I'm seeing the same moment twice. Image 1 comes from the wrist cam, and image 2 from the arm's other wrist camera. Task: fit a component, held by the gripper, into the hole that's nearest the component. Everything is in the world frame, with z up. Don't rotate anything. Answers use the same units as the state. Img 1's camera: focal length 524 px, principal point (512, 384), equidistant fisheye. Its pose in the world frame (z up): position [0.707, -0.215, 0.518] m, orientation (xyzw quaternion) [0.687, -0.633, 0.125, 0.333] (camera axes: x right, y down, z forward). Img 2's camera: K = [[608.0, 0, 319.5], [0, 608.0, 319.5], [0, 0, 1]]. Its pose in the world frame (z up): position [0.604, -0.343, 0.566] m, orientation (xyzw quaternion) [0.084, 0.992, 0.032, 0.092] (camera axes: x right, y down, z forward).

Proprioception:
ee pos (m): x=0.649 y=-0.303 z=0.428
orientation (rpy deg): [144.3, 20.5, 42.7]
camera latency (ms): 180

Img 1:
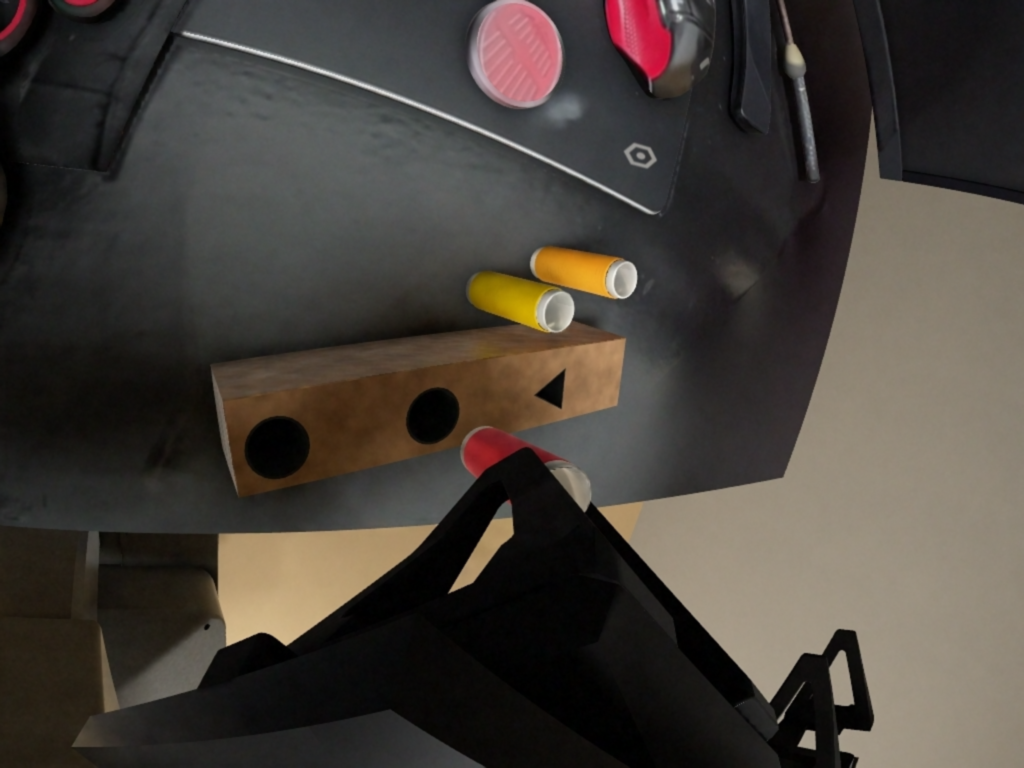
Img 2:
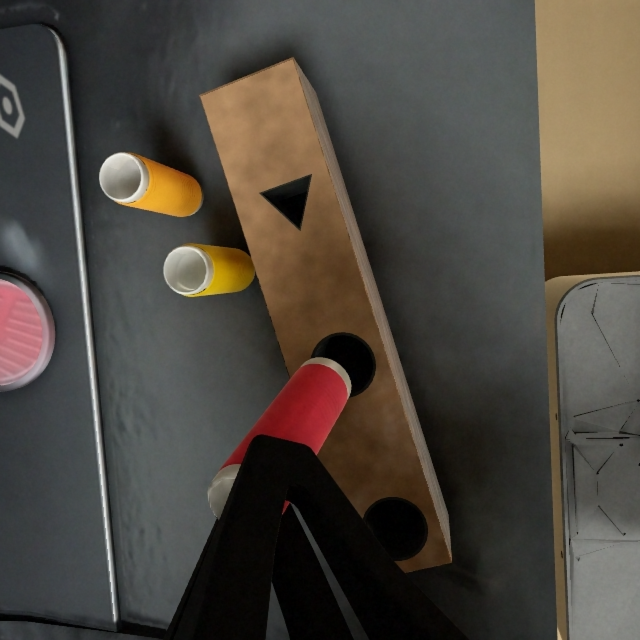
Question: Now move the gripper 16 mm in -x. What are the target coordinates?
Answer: x=0.633 y=-0.303 z=0.428
